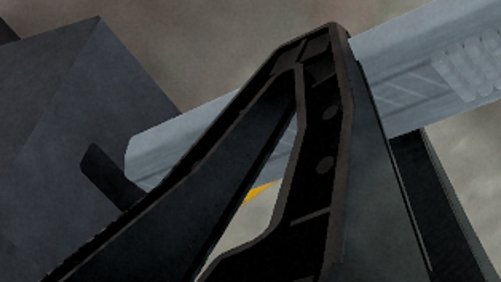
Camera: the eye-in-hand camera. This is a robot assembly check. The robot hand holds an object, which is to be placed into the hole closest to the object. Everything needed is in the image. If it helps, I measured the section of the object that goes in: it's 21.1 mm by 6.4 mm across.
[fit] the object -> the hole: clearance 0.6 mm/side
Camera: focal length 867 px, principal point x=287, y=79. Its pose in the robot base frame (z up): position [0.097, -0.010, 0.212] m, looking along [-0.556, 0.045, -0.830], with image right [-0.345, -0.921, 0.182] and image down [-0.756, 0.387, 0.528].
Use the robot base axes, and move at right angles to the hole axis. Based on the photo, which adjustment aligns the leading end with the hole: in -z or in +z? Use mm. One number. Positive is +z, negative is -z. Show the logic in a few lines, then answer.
Move down in the image ≈ 0.1 mm, along [-0.75, 0.23, 0.62]
Move away from the camera ≈ 0.6 mm, along [-0.65, -0.46, -0.61]
z: 0.1 × 0.62 + 0.6 × -0.61 = -0.3 mm
Answer: -0.3

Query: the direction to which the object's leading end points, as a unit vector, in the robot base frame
[-0.29, 0.87, -0.41]

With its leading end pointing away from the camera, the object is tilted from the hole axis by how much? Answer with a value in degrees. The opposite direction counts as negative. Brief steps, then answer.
If it were straight, the object would be seen about 48° from end-on
It's seen about 47° from end-on
Its rear end leans 48 - 47 = 1° toward the camera, so its leading end points away from the camera
Answer: 1

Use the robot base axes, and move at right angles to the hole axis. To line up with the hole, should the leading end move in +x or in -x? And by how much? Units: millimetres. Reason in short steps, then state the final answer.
Move down in the image ≈ 0.1 mm, along [-0.75, 0.23, 0.62]
Move away from the camera ≈ 0.6 mm, along [-0.65, -0.46, -0.61]
x: 0.1 × -0.75 + 0.6 × -0.65 = -0.5 mm
Answer: 0.5 mm -x

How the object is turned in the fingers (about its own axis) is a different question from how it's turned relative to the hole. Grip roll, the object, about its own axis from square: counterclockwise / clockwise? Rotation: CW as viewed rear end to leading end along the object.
counterclockwise

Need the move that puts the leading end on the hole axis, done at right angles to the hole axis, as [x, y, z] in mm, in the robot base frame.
[-0.5, -0.3, -0.3]

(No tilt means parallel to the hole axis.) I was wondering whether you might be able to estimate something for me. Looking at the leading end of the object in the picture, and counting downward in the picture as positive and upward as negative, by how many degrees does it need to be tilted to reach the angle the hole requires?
-9°

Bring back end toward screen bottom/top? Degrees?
Toward screen bottom, 9°

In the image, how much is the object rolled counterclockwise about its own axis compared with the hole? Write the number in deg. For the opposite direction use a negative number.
5

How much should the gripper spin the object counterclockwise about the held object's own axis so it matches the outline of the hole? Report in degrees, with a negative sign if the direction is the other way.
-5
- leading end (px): x=147, y=180
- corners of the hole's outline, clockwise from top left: x=92, y=139, x=153, y=203, x=141, y=231, x=77, y=167
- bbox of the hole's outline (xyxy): [77, 139, 153, 231]
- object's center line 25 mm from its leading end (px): x=236, y=145
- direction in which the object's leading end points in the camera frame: [-0.77, 0.34, 0.53]
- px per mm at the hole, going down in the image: 4.7
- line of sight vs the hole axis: 46 degrees
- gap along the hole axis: 9.2 mm
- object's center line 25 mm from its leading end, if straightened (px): x=244, y=165
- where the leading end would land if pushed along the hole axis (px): x=115, y=186
